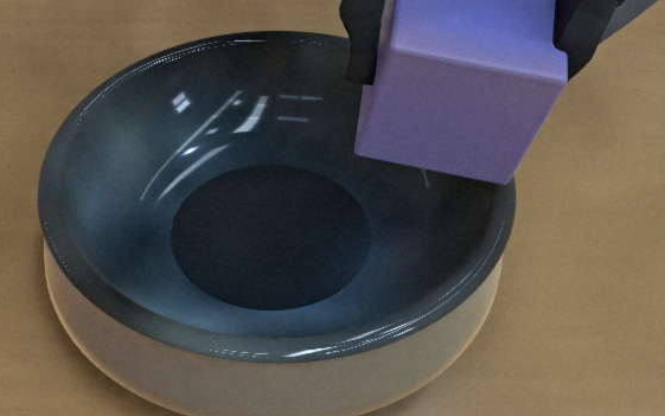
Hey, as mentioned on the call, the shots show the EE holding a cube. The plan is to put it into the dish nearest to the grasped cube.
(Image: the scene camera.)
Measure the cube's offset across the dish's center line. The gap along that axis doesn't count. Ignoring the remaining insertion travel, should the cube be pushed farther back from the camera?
No.
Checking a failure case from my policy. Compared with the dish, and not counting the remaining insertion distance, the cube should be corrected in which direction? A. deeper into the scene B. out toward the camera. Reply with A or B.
B
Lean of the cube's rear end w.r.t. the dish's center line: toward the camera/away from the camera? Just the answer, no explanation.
toward
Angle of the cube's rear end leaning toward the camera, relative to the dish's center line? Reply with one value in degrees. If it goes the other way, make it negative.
8
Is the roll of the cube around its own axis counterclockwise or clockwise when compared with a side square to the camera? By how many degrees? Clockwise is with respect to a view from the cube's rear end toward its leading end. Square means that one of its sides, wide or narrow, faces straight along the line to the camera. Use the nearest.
counterclockwise, 13°
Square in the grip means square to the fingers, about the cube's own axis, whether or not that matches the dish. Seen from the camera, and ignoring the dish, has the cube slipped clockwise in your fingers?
Yes
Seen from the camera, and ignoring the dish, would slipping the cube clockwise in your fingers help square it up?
No
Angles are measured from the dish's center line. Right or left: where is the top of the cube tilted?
right
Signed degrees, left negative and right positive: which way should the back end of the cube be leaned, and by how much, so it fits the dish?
-7°
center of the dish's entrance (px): (272, 165)
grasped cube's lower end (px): (434, 116)
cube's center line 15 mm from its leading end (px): (458, 61)
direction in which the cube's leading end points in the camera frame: [-0.08, 0.52, 0.85]
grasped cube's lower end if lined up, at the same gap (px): (274, 139)
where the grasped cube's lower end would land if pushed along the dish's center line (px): (427, 143)
